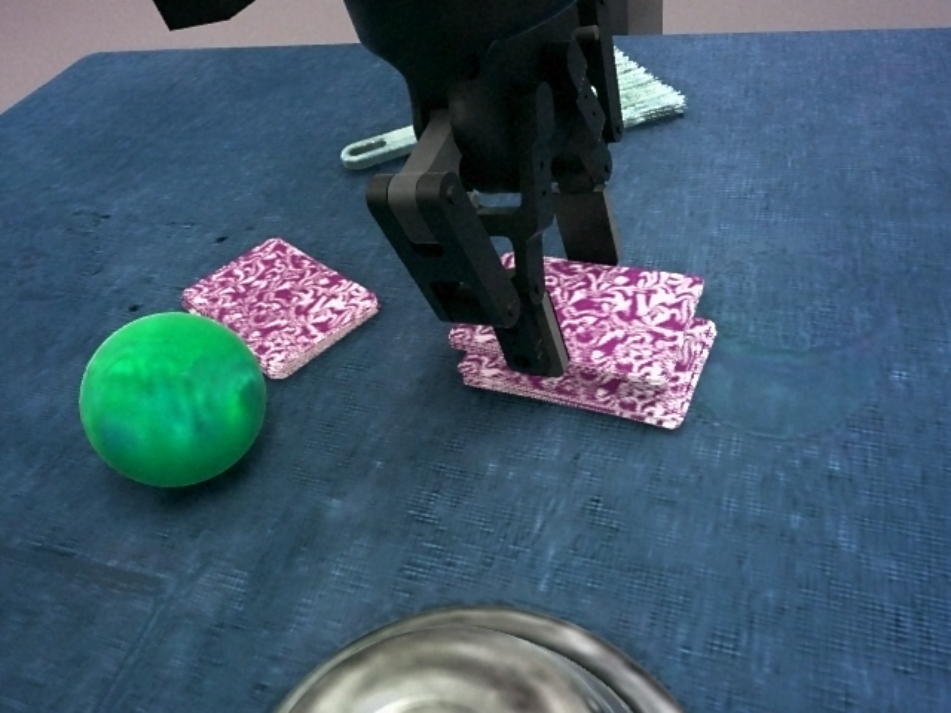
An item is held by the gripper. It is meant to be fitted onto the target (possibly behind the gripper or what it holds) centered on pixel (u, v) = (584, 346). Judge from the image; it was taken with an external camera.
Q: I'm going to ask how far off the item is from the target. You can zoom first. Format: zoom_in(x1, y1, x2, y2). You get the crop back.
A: zoom_in(370, 180, 810, 620)
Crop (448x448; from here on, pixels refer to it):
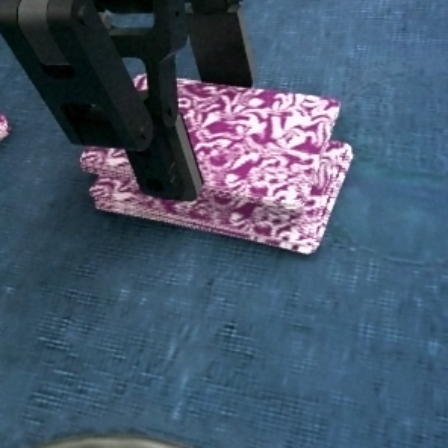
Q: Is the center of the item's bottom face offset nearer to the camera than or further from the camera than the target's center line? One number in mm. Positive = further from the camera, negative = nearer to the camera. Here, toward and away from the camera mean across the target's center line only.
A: 5.5
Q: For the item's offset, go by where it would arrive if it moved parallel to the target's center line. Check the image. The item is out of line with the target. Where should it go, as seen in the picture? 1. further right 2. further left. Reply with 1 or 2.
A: 1
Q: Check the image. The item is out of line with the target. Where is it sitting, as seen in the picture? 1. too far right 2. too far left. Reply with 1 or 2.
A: 2
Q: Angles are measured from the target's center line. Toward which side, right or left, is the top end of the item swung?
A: left
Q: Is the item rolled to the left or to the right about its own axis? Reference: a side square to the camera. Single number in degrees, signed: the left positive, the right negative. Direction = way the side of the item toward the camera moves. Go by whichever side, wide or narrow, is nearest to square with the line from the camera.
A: 24
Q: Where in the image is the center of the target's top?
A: (218, 169)
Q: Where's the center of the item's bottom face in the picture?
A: (210, 139)
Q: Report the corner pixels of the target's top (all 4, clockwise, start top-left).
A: (142, 107), (350, 142), (313, 247), (86, 196)
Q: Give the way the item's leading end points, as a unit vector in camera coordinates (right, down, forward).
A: [0.19, 0.71, 0.68]
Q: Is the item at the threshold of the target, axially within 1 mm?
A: No
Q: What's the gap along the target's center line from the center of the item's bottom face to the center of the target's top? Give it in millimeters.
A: 11.2 mm
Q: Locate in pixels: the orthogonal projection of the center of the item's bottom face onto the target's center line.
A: (216, 148)
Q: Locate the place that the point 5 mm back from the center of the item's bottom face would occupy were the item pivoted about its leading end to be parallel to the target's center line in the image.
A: (209, 130)
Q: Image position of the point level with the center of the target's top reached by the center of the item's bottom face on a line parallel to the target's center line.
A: (212, 160)
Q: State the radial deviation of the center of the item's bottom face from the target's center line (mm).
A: 5.8 mm
